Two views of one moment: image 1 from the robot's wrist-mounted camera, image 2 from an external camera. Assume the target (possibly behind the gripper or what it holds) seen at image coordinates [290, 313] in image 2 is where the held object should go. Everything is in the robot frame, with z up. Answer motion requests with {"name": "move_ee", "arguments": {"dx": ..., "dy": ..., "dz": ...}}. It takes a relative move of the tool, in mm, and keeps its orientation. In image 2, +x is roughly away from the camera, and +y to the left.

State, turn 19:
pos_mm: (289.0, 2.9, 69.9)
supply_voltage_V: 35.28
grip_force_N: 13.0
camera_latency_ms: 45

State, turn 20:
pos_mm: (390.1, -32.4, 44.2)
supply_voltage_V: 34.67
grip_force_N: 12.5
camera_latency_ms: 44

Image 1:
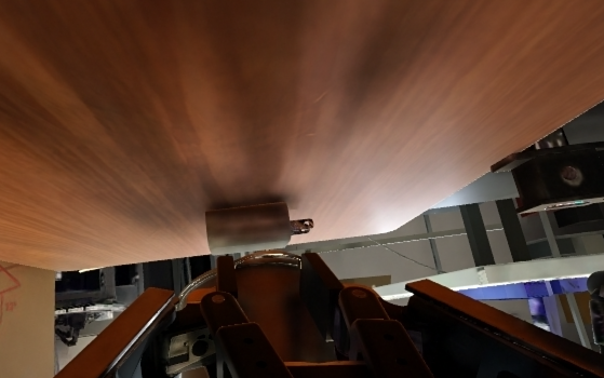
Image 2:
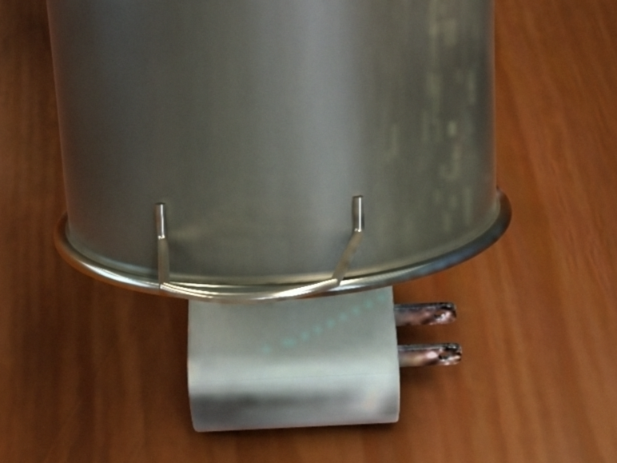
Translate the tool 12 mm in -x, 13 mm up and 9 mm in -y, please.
{"name": "move_ee", "arguments": {"dx": -12.0, "dy": -9.0, "dz": 13.0}}
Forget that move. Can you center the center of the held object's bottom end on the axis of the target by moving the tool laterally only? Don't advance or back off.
{"name": "move_ee", "arguments": {"dx": 4.6, "dy": 0.3, "dz": 0.0}}
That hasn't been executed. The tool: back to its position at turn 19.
{"name": "move_ee", "arguments": {"dx": -101.1, "dy": 35.3, "dz": 25.7}}
